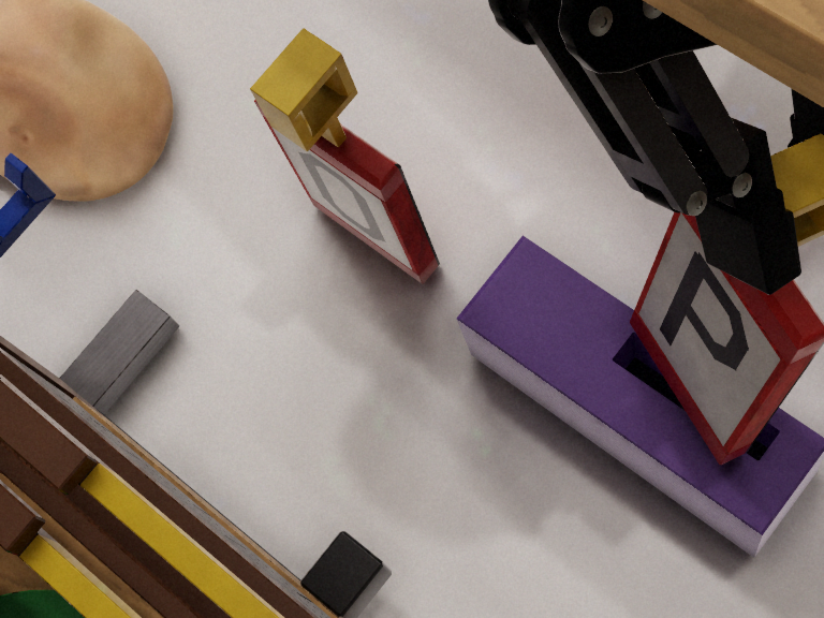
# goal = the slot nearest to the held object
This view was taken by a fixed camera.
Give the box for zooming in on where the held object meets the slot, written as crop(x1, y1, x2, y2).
crop(394, 100, 824, 530)
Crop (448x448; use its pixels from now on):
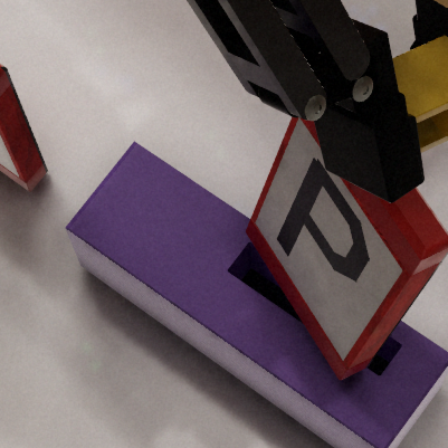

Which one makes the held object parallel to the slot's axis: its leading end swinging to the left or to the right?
right

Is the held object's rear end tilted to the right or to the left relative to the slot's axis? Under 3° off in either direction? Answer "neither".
right

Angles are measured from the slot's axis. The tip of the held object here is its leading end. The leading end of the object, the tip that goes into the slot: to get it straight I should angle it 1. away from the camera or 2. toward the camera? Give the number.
1

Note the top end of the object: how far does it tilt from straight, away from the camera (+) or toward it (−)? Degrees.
8.3°

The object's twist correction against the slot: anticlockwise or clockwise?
The twist correction is anticlockwise.

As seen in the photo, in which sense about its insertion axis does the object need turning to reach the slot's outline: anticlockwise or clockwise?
anticlockwise

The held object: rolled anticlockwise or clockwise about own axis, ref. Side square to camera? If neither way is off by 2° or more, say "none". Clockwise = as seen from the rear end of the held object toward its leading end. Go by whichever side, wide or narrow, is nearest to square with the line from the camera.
clockwise

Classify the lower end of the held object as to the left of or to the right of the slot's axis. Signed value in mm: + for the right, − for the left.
-2.1

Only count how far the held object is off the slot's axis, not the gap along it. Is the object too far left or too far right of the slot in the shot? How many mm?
Left, 2.1 mm

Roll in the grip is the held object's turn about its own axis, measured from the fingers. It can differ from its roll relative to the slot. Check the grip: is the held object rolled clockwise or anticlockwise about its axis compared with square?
clockwise
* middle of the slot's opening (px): [313, 307]
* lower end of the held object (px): [304, 298]
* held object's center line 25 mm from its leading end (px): [329, 253]
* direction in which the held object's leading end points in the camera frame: [-0.04, 0.44, 0.90]
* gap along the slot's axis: 3.4 mm
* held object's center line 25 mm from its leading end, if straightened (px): [306, 267]
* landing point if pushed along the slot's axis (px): [304, 302]
